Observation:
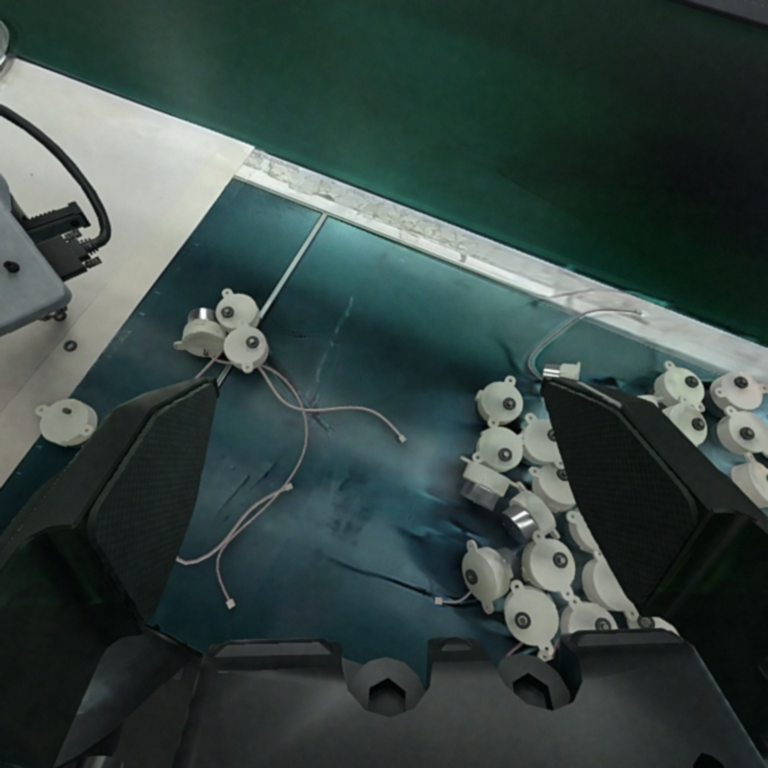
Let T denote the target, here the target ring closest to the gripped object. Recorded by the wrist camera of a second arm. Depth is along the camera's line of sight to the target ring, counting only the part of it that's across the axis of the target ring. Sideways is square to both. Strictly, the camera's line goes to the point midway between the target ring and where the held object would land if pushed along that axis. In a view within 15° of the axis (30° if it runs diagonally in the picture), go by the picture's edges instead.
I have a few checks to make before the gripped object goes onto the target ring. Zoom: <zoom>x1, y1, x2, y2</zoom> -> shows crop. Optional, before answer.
<zoom>0, 260, 100, 360</zoom>
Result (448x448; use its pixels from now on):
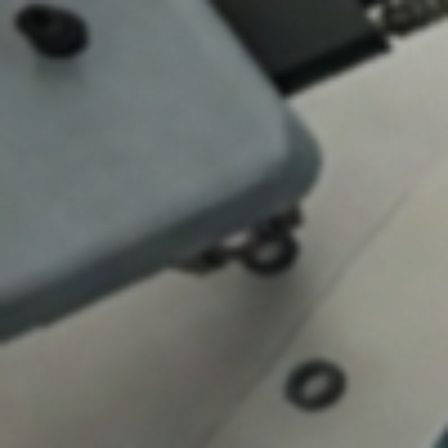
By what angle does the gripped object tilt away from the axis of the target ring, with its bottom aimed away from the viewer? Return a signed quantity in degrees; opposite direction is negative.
8
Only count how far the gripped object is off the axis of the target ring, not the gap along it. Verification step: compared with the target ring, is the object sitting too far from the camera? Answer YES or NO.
YES
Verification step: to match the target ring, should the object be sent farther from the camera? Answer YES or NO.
NO
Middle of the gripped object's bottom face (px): (237, 239)
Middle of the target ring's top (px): (265, 248)
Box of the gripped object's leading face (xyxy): [206, 215, 268, 262]
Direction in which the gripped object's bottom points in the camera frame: [-0.22, 0.35, 0.91]
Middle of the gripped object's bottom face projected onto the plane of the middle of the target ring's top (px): (251, 249)
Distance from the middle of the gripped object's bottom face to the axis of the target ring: 2.4 mm
